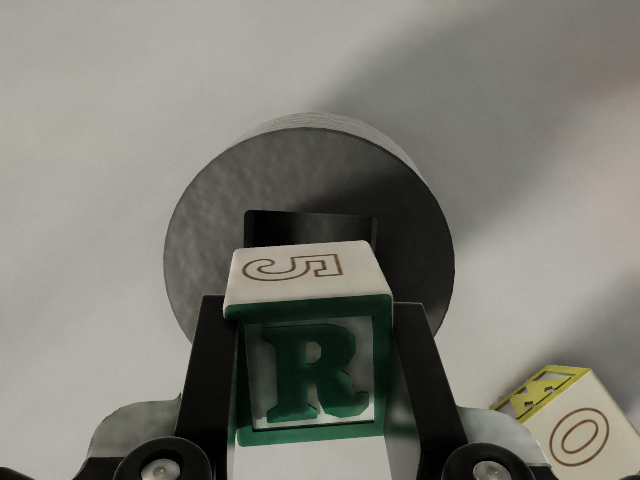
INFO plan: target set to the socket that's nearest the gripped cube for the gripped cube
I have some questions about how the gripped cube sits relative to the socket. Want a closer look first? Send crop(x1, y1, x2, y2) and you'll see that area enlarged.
crop(130, 150, 400, 420)
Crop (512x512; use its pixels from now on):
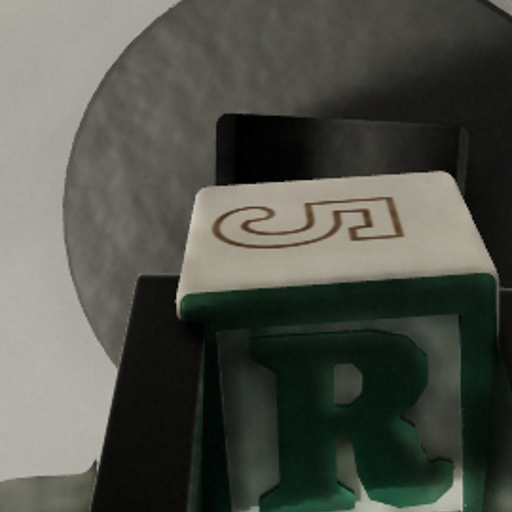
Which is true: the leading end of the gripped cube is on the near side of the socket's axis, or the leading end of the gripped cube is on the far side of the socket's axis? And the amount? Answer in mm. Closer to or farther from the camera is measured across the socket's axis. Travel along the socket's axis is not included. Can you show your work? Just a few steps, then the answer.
Leading end at (330, 294), socket at (337, 237)
Gap along the axis ≈ 11.4 mm
Pushed straight in, it lands at (336, 259)
Its miss has a component of 22.7 px to the far side
Scale that way ≈ 7.22 px/mm
Offset = 22.7 / 7.22 = 3.1 mm
=> 3.1 mm to the far side
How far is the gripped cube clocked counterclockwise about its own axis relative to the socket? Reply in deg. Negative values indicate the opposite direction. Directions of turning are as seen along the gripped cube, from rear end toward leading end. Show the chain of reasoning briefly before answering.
Across its leading end, its midline runs from (204, 303) to (456, 285)
Matched to the socket, that would run from (204, 292) to (455, 296)
So it's rolled about 5° counterclockwise
=> +5
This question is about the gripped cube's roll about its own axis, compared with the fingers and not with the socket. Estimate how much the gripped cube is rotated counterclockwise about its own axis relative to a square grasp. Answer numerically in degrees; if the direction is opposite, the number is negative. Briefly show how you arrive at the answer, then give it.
Across its leading end, its midline runs from (204, 303) to (456, 285)
Square in the fingers, that would run from (204, 290) to (455, 298)
So it's rolled about 6° counterclockwise
=> +6
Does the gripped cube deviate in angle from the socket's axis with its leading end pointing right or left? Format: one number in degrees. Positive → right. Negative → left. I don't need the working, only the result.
-6
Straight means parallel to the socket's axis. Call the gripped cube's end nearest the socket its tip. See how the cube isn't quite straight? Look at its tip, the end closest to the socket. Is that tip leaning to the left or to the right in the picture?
Left
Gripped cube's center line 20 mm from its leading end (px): (338, 372)
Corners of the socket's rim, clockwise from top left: (214, 112), (469, 125), (452, 354), (212, 341)
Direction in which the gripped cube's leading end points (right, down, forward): [-0.06, -0.31, 0.95]
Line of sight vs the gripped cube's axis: 24 degrees
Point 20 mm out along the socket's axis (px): (327, 298)
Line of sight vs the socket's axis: 21 degrees
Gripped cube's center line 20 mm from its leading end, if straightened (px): (319, 370)
